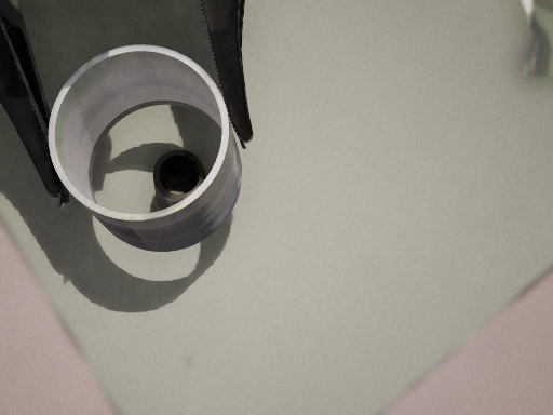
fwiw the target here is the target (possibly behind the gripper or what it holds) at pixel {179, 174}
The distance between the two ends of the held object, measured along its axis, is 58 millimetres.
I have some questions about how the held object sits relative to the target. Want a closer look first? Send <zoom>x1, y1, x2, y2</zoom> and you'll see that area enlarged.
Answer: <zoom>40, 40, 310, 310</zoom>
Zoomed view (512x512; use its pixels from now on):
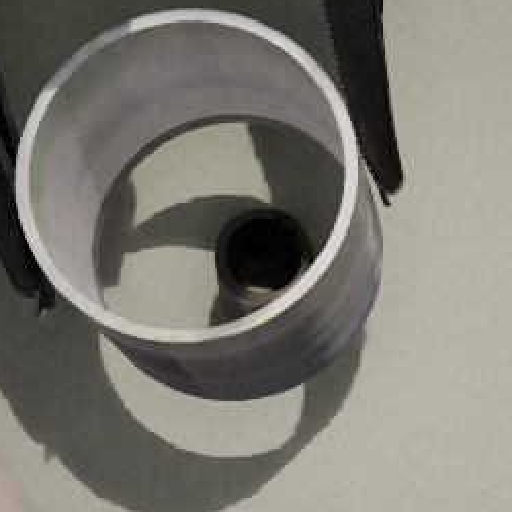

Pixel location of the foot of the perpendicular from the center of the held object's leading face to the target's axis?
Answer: (263, 251)

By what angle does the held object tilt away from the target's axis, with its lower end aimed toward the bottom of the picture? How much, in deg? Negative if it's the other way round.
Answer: 0

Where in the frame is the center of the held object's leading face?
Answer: (235, 255)

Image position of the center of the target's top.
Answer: (264, 255)

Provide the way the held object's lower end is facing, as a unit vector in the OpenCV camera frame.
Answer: [0.04, 0.19, 0.98]

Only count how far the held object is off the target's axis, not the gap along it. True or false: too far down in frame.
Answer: True

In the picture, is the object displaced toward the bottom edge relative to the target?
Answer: Yes

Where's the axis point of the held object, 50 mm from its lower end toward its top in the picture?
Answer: (194, 186)

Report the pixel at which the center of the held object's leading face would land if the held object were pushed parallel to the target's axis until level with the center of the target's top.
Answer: (235, 259)

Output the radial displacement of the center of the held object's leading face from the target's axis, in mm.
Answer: 5.2 mm
